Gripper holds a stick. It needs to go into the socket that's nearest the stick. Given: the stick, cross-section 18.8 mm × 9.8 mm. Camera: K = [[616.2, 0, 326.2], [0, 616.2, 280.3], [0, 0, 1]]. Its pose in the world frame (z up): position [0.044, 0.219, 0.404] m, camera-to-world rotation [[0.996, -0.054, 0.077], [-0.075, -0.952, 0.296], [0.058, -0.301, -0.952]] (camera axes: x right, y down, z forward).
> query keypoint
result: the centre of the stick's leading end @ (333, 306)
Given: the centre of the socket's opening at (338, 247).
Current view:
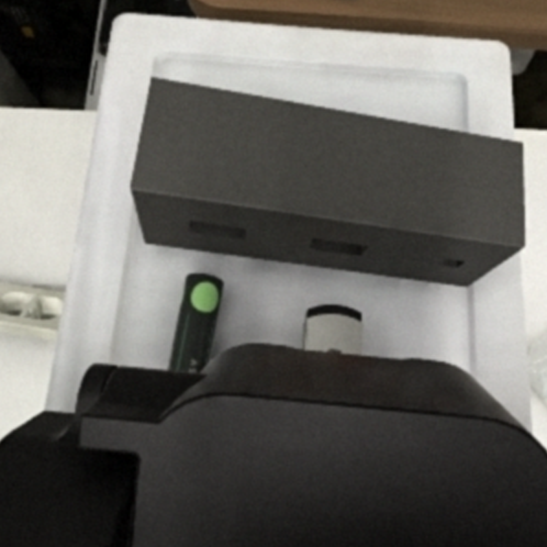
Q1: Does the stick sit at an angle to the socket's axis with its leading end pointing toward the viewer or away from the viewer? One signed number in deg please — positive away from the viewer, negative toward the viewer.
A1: -4
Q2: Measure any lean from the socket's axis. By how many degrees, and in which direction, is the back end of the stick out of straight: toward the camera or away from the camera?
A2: 4°, away from the camera
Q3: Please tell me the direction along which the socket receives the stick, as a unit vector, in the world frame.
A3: [0.15, 0.99, 0.00]
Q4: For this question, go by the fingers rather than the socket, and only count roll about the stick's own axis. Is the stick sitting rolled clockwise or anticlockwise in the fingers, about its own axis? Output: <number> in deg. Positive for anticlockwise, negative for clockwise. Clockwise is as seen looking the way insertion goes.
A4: -6
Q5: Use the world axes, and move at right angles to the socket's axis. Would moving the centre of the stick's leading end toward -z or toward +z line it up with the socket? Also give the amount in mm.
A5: 1.6 mm -z
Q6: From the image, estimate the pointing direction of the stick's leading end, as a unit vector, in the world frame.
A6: [0.12, 0.99, 0.07]
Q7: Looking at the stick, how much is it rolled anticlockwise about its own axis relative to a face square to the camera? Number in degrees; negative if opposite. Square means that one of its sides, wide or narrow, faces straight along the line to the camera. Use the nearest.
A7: -9
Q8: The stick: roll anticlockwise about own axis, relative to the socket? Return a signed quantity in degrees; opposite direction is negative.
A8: +2
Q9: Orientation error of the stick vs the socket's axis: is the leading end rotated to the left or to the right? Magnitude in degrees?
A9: 1° left
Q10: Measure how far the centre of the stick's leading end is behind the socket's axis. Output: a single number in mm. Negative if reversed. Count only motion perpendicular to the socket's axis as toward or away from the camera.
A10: -1.6
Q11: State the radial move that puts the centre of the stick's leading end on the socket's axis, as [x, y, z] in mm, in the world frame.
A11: [-0.1, 0.0, -1.6]
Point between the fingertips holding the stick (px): (322, 418)
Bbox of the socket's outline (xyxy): [308, 238, 368, 256]
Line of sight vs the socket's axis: 69°
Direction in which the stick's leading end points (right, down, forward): [0.05, -0.97, 0.24]
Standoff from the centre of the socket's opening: 22.0 mm
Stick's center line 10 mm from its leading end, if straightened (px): (331, 335)
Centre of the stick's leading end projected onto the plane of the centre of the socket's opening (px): (338, 245)
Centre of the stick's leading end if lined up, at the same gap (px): (333, 307)
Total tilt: 4°
